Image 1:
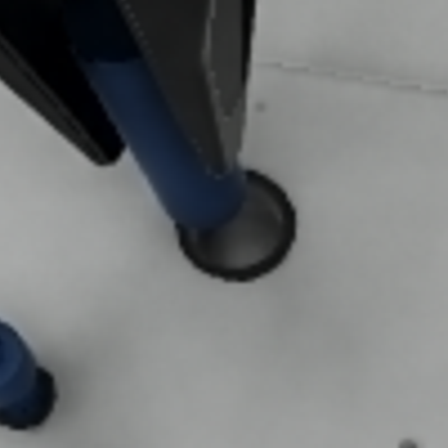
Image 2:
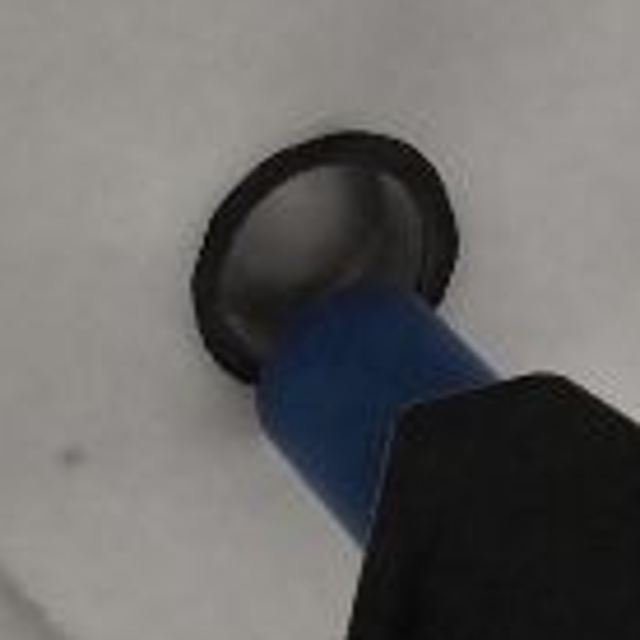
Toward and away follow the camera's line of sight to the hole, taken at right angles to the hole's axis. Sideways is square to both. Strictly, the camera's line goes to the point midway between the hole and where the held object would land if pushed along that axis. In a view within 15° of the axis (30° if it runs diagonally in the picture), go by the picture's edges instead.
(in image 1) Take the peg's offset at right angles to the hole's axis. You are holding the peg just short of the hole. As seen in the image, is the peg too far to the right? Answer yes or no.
No
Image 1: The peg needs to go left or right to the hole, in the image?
Right
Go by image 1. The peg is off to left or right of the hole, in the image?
Left
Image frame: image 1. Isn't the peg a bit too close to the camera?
No
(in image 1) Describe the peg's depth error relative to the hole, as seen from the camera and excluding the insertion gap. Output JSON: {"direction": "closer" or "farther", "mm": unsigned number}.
{"direction": "farther", "mm": 5.8}
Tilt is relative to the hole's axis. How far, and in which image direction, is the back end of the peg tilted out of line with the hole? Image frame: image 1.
4° to the left
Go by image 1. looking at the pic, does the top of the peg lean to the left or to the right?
left
